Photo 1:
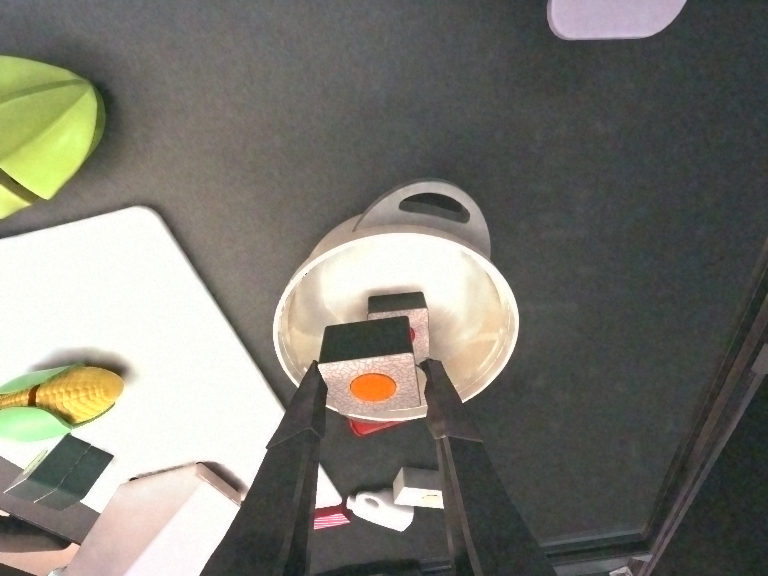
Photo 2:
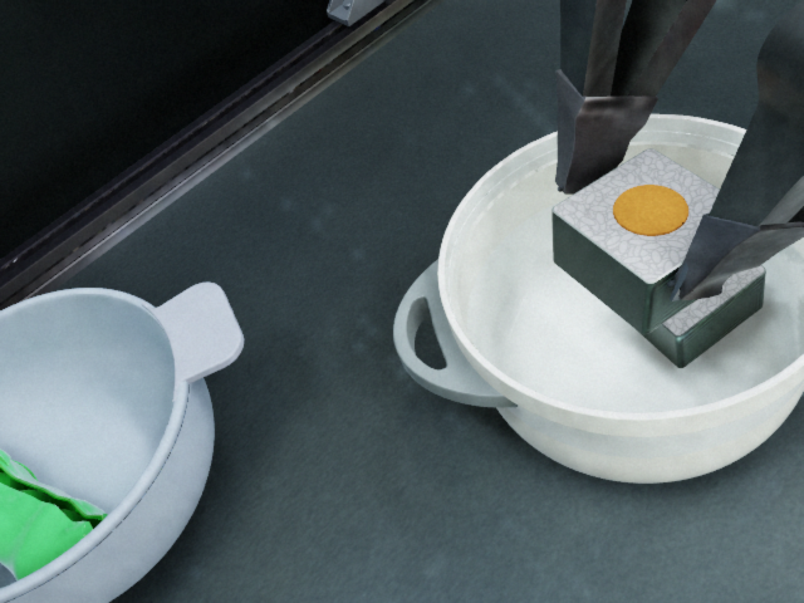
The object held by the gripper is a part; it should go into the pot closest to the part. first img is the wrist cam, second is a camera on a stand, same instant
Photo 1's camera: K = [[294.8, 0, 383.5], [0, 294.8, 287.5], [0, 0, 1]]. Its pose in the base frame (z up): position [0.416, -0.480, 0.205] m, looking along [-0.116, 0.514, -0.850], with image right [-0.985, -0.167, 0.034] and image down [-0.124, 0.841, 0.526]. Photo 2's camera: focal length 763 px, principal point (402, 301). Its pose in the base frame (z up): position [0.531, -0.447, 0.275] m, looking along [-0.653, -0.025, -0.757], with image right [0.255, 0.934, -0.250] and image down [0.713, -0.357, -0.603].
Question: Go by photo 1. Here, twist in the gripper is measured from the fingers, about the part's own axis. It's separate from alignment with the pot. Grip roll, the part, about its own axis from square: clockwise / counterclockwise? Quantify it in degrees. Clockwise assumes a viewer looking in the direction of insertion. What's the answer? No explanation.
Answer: counterclockwise, 8°

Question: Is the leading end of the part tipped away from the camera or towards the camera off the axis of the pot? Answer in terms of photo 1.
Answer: towards

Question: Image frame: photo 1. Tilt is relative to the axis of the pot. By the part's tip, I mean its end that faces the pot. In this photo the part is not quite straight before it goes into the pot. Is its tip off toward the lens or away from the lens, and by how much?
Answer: Toward the lens, 6°

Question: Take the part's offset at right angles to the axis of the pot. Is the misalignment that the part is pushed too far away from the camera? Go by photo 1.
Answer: No

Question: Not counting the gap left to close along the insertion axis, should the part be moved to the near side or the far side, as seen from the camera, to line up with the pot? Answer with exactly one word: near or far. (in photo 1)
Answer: far
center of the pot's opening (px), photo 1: (396, 347)
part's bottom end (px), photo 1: (373, 347)
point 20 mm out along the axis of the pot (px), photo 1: (400, 380)
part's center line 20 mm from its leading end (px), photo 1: (373, 384)
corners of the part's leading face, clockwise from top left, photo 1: (323, 324), (408, 313), (416, 366), (343, 375)
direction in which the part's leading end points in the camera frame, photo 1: [-0.03, -0.61, 0.79]
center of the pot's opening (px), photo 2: (630, 244)
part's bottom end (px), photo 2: (644, 266)
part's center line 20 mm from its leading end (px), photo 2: (650, 213)
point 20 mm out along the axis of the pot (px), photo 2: (629, 195)
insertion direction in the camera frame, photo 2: [0.25, 0.60, 0.76]
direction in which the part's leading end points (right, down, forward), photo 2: [0.16, 0.65, 0.75]
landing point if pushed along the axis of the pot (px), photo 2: (644, 273)
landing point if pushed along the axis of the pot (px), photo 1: (373, 342)
